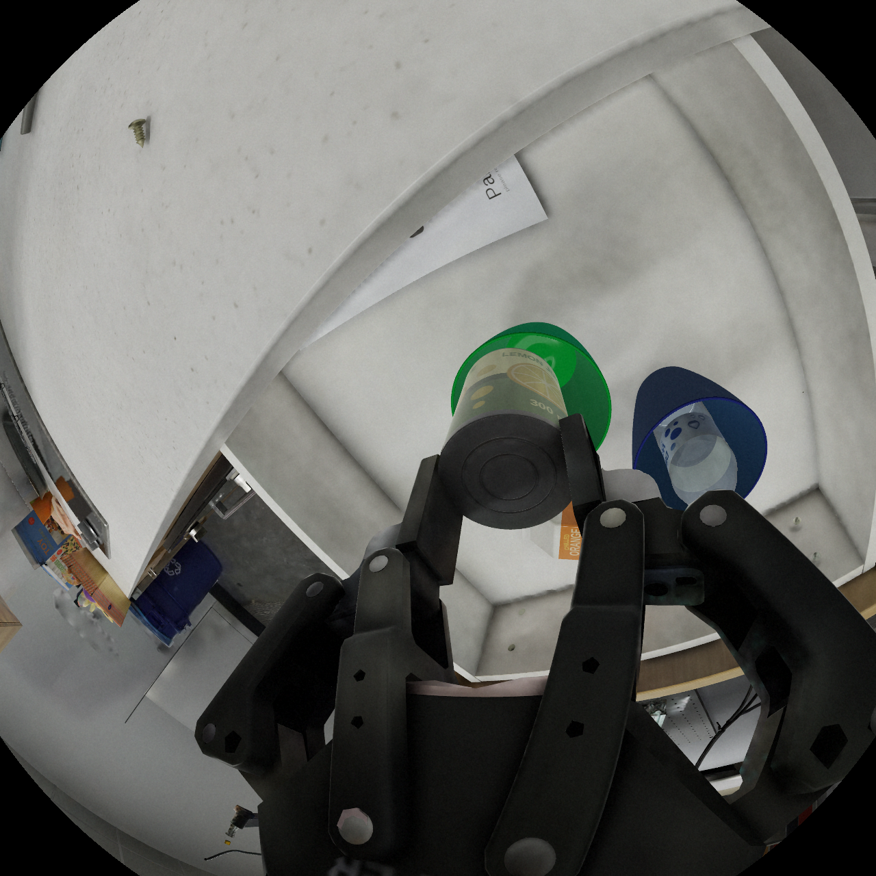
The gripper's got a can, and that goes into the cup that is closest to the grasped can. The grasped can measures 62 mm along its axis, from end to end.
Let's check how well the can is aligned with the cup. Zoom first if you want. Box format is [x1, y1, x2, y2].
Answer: [300, 180, 670, 550]
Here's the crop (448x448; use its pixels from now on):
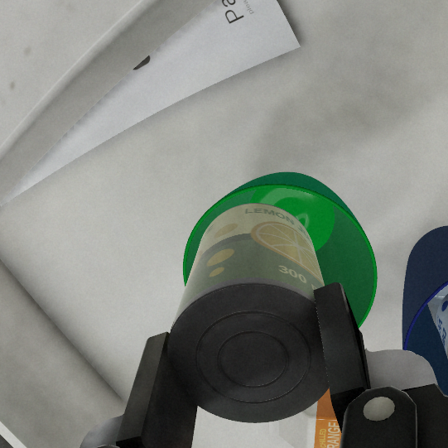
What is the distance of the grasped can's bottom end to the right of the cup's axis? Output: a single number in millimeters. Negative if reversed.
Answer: -10.2
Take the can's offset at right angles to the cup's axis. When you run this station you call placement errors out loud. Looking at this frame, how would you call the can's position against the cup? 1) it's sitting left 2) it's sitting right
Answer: 1
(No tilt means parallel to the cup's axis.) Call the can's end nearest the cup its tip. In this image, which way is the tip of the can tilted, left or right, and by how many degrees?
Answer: Left, 7.1 degrees
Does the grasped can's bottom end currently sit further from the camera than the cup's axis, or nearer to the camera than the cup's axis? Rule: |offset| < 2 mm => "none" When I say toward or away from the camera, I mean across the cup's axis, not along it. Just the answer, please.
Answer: nearer
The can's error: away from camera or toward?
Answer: Toward the camera.
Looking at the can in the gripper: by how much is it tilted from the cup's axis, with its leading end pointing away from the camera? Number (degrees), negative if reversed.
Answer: 1.5
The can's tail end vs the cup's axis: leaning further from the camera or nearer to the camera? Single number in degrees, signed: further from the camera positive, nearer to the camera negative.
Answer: -1.5
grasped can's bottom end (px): (256,257)
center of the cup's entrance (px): (278,281)
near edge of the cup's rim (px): (301,191)
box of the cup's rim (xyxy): [185, 188, 373, 359]
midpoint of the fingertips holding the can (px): (254,338)
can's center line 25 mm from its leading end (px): (255,290)
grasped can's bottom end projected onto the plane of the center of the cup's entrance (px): (259,249)
